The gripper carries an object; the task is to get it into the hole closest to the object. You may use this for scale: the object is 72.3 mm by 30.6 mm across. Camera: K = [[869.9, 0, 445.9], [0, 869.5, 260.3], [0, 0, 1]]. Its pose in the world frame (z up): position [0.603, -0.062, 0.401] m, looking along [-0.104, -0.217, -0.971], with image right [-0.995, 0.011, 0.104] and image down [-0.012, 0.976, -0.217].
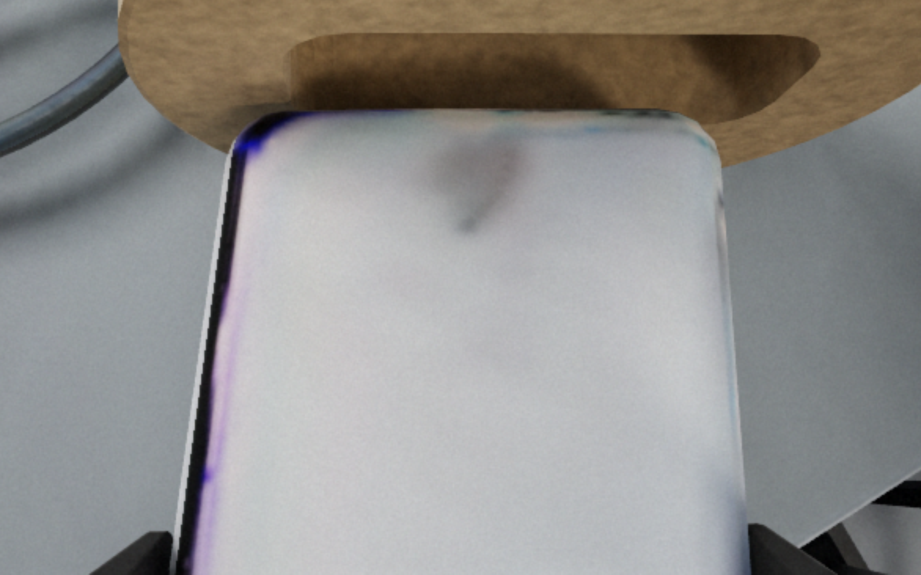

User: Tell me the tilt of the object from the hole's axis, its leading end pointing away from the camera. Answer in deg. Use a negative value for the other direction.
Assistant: +8
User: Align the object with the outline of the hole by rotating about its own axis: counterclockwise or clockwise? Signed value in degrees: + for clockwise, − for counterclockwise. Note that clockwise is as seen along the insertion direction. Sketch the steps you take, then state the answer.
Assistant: Across its leading end, its midline runs from [275, 136] to [679, 133]
Matched to the hole, that would run from [269, 120] to [671, 148]
So it's rolled about 9° counterclockwise
Answer: +9
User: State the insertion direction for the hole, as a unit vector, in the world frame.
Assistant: [0.03, -1.00, 0.00]
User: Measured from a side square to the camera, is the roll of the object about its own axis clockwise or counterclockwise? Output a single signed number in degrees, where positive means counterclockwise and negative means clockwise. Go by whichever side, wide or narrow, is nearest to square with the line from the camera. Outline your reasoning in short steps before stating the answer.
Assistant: Across its leading end, its midline runs from [275, 136] to [679, 133]
Square to the camera, that would run from [272, 129] to [676, 140]
So it's rolled about 4° counterclockwise
Answer: +4
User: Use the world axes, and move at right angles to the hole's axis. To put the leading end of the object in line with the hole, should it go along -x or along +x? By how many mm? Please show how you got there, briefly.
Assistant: Move right ≈ 11.5 mm, along [-0.98, -0.03, 0.20]
Move farther from the camera ≈ -8.3 mm, along [-0.19, -0.01, -0.98]
x: 11.5 × -0.98 + -8.3 × -0.19 = -9.7 mm
Answer: -x, 9.7 mm
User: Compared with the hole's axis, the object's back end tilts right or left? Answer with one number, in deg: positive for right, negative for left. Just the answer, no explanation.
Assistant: -4
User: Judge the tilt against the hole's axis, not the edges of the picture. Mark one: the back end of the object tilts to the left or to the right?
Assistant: left
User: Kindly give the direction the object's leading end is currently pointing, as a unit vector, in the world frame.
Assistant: [-0.06, -0.99, -0.12]
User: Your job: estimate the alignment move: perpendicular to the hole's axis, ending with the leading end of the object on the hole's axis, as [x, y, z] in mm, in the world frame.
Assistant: [-9.7, -0.3, 10.4]
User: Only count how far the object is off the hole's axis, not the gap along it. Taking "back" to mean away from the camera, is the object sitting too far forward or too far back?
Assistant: too far back
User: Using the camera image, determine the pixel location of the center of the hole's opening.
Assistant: [546, 86]
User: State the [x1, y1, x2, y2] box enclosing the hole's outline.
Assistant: [281, 32, 820, 129]
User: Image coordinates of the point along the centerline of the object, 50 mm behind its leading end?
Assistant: [462, 459]
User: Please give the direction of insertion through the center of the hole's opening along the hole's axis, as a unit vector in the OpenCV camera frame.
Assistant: [-0.04, -0.98, 0.21]
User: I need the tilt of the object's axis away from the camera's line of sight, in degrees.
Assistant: 62 deg
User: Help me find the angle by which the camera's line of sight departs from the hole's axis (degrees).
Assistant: 67 deg
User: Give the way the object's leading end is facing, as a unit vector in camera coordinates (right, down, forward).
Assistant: [0.04, -0.94, 0.34]
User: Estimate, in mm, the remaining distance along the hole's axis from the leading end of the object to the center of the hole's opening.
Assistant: 3.6 mm
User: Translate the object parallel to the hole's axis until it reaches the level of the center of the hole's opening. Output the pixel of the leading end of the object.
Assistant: [471, 112]
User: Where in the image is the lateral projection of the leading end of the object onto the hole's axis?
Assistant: [548, 109]
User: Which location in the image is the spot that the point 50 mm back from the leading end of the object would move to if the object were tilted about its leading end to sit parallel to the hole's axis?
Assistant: [489, 461]
